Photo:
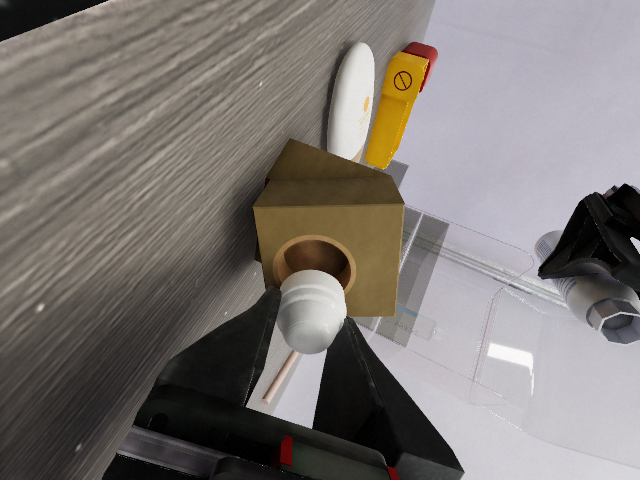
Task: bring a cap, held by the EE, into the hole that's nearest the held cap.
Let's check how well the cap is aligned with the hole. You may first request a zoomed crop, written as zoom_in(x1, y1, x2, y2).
zoom_in(210, 210, 400, 400)
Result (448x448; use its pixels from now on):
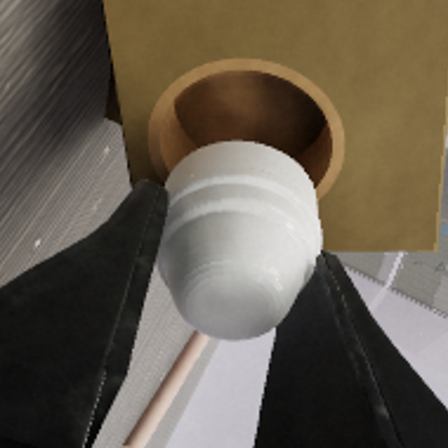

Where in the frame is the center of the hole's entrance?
[245, 146]

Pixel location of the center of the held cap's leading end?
[239, 203]

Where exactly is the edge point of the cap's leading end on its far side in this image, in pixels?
[232, 260]

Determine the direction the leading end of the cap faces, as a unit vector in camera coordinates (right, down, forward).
[0.04, -0.48, 0.88]

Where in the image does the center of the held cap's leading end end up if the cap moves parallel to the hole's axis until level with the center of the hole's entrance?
[240, 198]

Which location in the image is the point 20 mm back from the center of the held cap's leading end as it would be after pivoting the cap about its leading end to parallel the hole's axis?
[231, 267]

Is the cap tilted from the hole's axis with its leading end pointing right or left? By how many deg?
1 degree left

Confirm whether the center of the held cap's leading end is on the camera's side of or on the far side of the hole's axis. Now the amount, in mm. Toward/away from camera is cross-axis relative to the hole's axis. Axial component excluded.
14 mm to the far side
